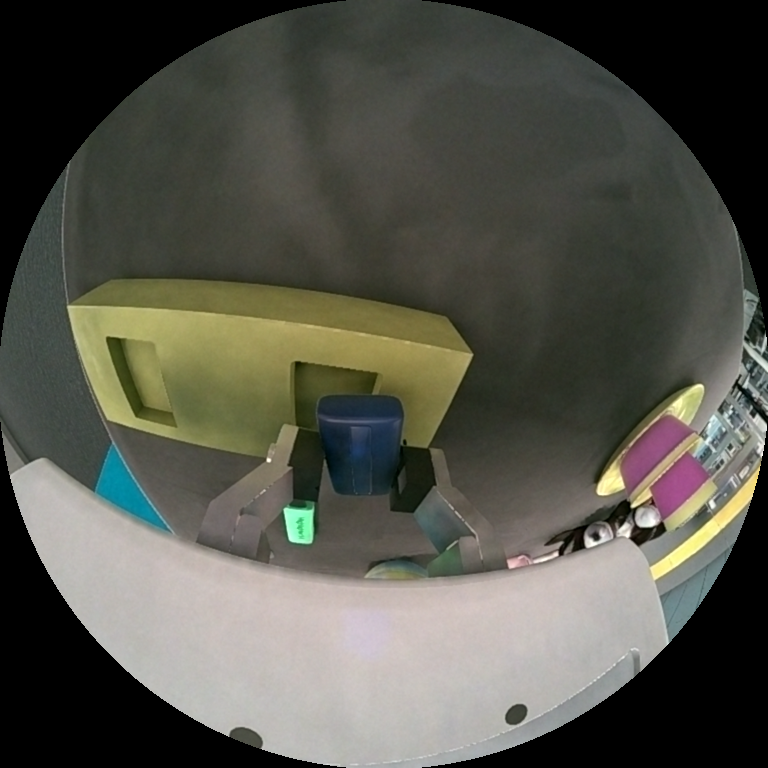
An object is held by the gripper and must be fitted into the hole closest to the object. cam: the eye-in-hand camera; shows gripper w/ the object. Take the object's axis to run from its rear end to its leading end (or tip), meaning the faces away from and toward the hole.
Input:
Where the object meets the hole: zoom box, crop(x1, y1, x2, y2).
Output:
crop(240, 280, 500, 540)
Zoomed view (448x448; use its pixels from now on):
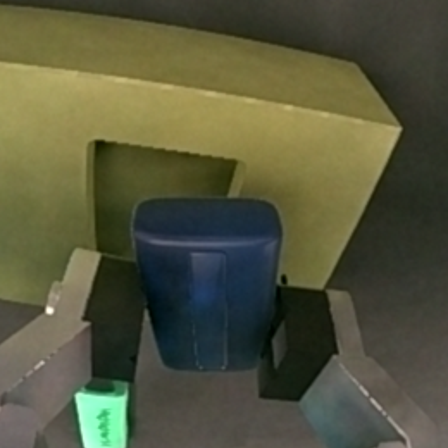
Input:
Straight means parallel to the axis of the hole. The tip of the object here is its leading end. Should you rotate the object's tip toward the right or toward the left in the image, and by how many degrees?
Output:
Toward the left, 4°
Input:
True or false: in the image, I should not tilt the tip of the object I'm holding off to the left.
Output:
False
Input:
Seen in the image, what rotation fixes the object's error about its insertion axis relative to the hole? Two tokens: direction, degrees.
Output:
clockwise 12
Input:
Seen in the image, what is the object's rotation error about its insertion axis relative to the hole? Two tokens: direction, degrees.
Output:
anticlockwise 12
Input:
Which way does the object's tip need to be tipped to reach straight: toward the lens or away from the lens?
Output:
Toward the lens, by 4°.
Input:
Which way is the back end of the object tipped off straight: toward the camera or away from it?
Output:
The back end is tipped toward the camera.
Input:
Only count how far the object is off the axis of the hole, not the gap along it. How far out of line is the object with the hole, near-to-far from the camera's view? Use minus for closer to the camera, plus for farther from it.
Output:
+4 mm
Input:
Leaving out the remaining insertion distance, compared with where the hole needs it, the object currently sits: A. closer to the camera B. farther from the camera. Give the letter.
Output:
B
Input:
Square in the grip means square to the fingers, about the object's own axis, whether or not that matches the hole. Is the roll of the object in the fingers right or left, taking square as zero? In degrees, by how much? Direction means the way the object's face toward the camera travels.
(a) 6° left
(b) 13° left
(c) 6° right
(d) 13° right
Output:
b
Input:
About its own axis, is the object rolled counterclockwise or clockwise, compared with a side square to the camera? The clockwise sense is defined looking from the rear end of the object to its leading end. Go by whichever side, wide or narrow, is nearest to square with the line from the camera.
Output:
Counterclockwise
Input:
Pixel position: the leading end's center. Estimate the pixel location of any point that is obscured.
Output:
(208, 270)
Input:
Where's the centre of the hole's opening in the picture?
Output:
(154, 236)
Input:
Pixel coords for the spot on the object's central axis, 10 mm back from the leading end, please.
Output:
(206, 308)
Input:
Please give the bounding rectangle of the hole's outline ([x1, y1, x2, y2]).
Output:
[85, 137, 248, 305]
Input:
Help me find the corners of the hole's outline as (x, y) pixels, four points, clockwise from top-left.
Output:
(87, 137), (248, 161), (206, 305), (85, 291)
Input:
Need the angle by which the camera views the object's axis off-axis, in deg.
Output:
44
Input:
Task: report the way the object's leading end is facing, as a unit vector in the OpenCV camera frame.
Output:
[-0.03, -0.54, 0.84]
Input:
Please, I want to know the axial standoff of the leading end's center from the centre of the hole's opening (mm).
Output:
6
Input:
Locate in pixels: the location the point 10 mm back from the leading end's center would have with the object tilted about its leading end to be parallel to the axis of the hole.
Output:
(210, 310)
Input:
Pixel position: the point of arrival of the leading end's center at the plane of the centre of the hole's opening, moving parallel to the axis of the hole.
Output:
(207, 250)
